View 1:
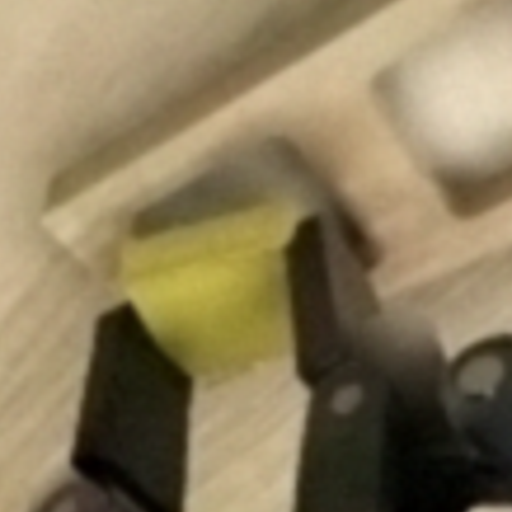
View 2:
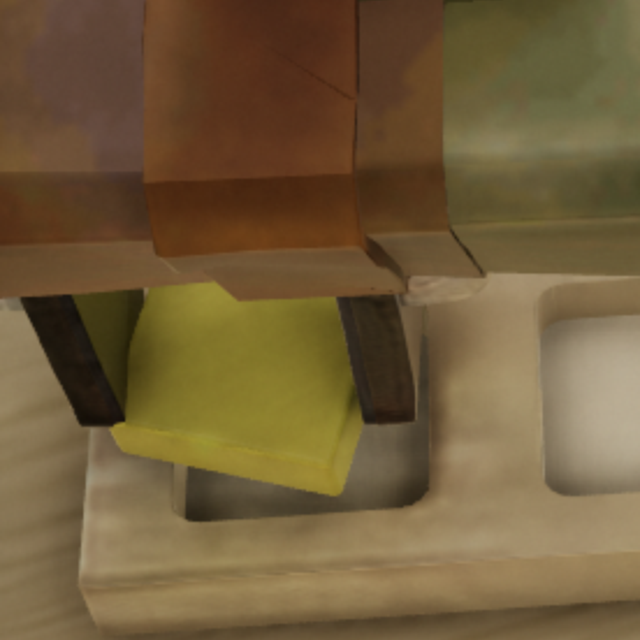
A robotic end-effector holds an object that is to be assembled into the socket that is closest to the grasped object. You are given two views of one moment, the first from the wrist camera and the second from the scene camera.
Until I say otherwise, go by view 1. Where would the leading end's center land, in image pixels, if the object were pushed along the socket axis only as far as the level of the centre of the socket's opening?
(231, 253)
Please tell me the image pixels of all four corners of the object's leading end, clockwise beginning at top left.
(120, 241), (294, 193), (333, 301), (177, 340)
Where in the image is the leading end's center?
(231, 272)
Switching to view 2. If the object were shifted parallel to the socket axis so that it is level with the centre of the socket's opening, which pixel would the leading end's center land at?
(267, 403)
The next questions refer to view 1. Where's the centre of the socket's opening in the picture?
(254, 243)
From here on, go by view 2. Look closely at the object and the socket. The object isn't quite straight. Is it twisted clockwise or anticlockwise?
clockwise
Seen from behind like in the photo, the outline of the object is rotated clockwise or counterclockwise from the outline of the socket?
clockwise
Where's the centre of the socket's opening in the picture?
(302, 404)
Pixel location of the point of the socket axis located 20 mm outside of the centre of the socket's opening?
(280, 321)
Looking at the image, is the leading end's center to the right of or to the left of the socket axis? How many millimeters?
4.6 mm left
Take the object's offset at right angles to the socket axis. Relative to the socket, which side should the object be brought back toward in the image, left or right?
Right
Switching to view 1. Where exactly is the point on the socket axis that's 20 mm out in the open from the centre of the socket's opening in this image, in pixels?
(256, 315)
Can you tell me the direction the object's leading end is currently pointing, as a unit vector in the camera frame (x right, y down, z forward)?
[-0.05, -0.71, 0.71]
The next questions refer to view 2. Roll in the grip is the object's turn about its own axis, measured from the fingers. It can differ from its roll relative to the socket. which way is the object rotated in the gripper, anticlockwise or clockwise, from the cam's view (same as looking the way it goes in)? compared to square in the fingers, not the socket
clockwise
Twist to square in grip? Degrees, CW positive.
-14°
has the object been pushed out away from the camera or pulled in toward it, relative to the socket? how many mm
pushed out away from the camera, 1.7 mm
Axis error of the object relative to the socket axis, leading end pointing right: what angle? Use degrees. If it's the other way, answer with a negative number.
3
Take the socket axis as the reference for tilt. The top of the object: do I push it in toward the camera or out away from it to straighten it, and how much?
Out away from the camera, 8 degrees
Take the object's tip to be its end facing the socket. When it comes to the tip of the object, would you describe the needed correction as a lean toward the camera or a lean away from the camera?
Toward
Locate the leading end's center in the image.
(261, 380)
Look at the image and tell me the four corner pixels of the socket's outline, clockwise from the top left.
(180, 307), (427, 290), (431, 506), (169, 523)
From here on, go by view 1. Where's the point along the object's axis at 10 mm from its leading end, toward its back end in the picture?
(235, 313)
